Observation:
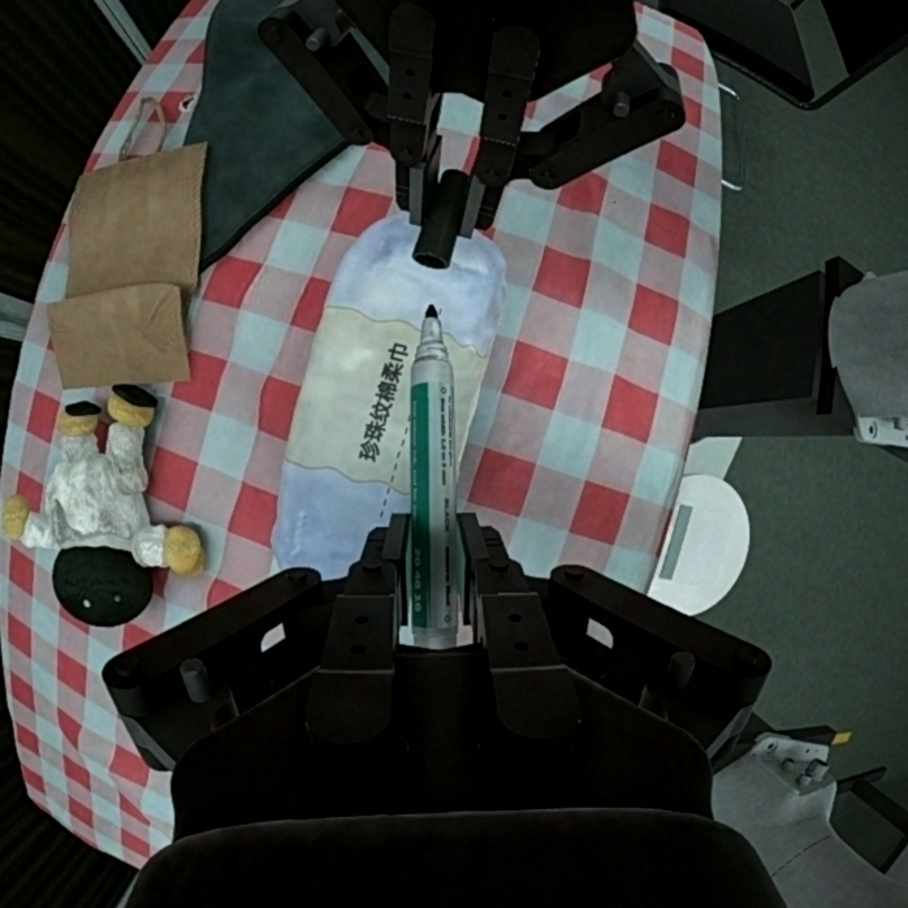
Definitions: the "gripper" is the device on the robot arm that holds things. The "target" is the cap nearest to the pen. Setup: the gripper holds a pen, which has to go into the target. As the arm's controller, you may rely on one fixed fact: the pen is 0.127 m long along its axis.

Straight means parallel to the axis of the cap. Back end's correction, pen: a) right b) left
b

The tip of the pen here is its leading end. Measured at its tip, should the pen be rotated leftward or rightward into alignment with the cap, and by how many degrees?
Rightward, 14°

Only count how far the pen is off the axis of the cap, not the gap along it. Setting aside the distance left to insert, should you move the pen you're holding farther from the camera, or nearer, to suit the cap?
Farther

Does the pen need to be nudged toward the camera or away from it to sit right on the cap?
Away from it

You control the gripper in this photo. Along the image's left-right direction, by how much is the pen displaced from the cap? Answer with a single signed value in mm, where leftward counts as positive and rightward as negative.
-5.4 mm

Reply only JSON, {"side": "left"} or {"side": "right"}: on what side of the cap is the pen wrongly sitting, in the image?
{"side": "right"}

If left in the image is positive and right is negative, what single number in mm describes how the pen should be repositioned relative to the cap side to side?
+5.4 mm

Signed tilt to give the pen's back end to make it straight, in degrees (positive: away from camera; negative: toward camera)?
+16°
